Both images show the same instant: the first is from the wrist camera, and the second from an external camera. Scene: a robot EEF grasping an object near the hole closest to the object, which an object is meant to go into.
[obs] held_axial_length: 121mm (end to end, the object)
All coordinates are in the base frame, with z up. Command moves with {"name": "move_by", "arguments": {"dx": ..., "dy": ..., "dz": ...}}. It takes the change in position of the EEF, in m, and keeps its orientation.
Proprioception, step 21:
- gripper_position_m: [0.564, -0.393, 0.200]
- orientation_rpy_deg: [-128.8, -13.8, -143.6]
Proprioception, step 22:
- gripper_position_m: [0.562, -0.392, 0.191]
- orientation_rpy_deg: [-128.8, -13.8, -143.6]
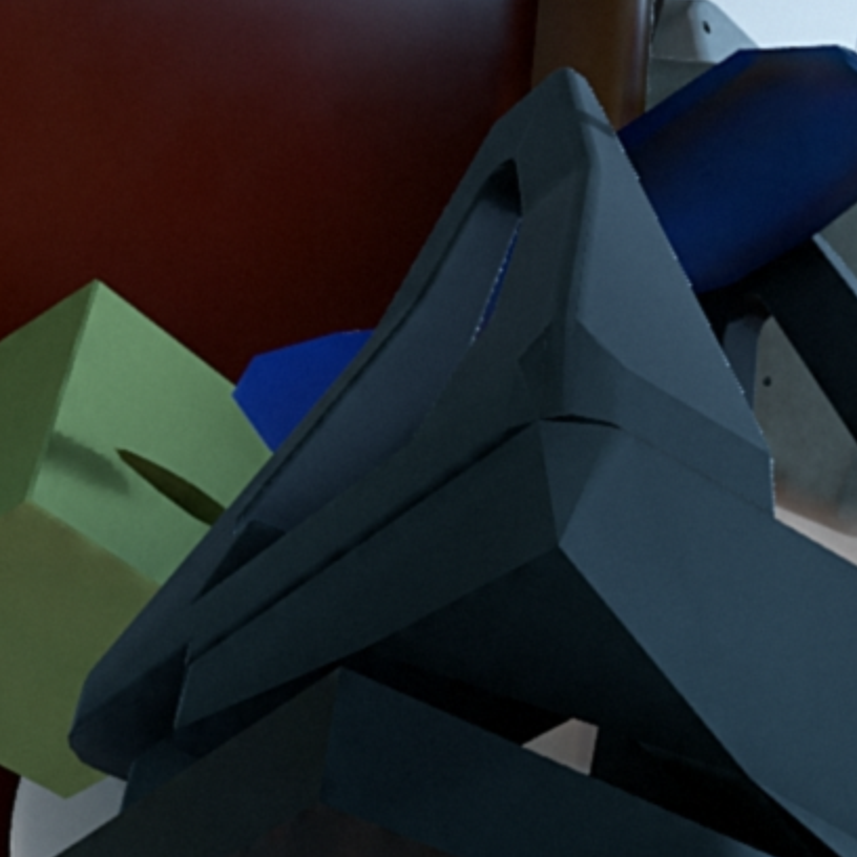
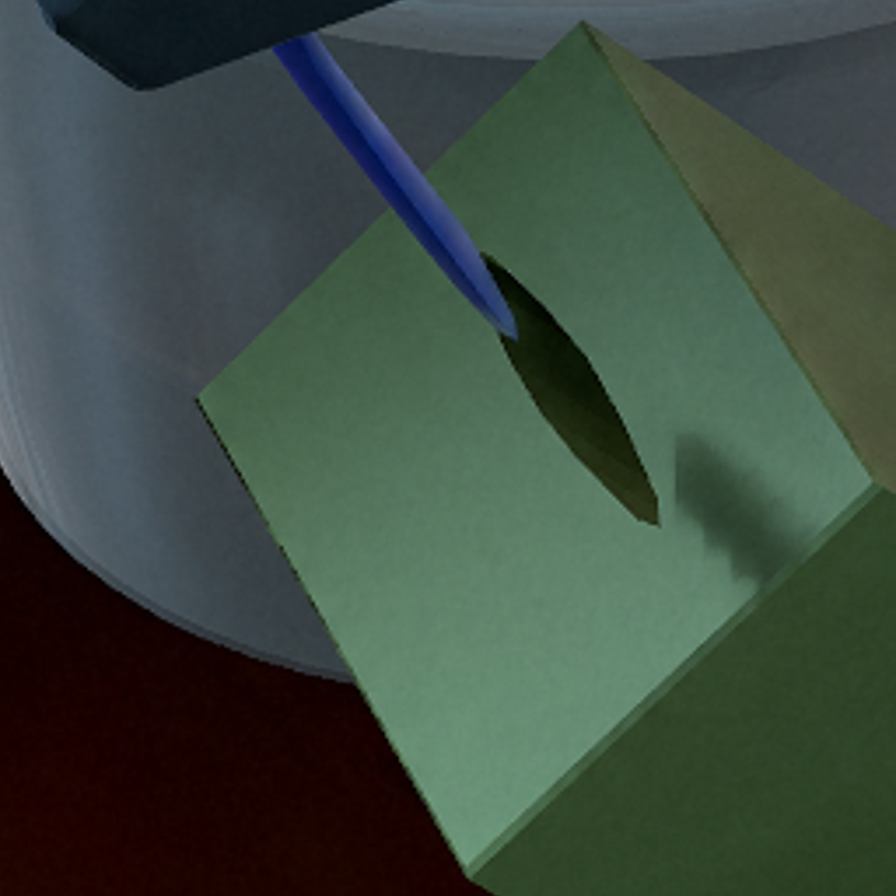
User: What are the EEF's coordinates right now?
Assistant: [0.562, -0.392, 0.191]

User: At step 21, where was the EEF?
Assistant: [0.564, -0.393, 0.200]
